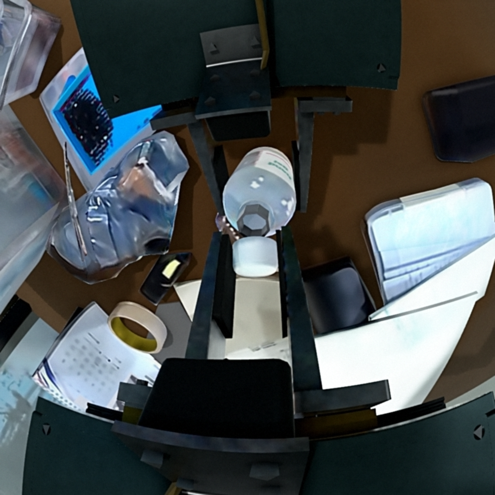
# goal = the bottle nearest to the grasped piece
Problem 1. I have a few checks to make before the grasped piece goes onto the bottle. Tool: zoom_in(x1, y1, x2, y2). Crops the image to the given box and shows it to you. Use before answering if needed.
zoom_in(200, 180, 300, 280)
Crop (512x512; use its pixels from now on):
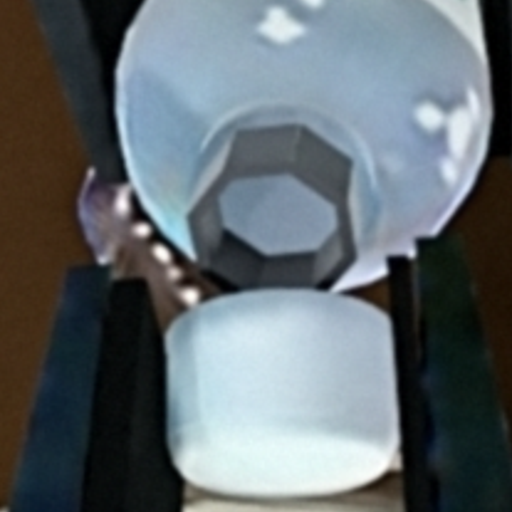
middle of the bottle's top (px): [272, 239]
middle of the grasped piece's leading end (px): [280, 339]
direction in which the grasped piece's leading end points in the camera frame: [-0.01, -0.92, 0.40]
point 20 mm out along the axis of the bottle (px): [247, 349]
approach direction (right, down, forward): [0.12, -0.54, 0.83]
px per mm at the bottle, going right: 10.2
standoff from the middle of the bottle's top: 7 mm
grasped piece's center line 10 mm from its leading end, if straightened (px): [269, 399]
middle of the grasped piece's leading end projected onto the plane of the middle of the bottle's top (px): [287, 302]
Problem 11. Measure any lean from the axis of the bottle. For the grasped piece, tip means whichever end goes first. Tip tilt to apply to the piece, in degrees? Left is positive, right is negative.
-11.6°
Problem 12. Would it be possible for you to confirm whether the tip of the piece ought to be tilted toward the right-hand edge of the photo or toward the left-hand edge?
It ought to be tilted toward the right-hand edge.
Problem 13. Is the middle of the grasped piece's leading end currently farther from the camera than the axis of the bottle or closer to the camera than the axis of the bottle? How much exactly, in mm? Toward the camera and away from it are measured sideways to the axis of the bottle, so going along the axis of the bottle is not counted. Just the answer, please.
farther, 7 mm
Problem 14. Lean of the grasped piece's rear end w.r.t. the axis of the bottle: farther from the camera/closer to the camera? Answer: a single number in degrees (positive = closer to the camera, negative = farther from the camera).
-32.5
